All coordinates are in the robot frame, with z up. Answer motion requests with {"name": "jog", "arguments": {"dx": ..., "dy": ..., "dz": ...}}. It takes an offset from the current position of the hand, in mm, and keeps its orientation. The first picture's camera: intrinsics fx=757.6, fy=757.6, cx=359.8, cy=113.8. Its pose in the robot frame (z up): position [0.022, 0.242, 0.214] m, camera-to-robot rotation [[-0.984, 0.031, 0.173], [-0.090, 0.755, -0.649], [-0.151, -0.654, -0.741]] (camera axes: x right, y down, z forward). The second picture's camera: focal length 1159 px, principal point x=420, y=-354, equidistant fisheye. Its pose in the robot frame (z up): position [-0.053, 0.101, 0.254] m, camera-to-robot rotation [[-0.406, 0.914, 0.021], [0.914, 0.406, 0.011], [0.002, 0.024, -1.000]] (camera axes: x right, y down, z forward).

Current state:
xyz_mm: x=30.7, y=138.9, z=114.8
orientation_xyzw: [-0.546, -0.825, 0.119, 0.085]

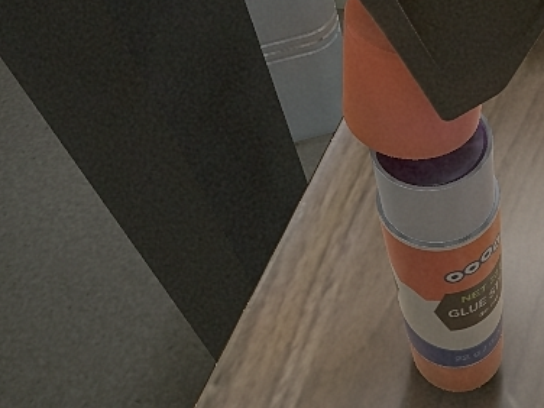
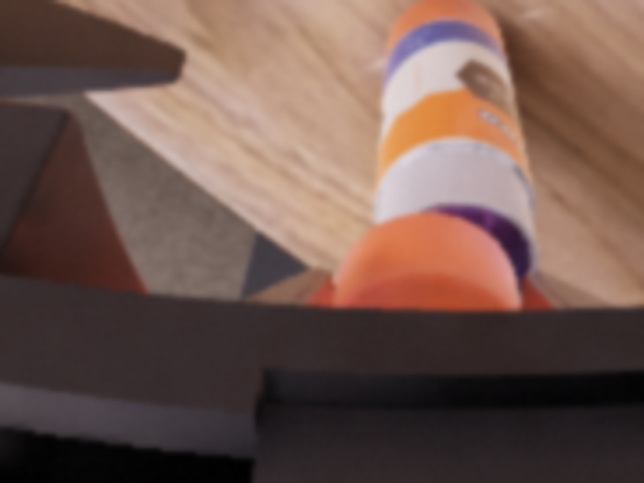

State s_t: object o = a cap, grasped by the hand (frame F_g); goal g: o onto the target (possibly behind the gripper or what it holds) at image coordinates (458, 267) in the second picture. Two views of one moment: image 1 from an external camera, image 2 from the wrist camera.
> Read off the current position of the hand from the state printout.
x=30.7, y=138.9, z=114.8
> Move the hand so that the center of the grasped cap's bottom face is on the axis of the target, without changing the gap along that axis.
{"name": "jog", "arguments": {"dx": -3.5, "dy": 4.0, "dz": 0.0}}
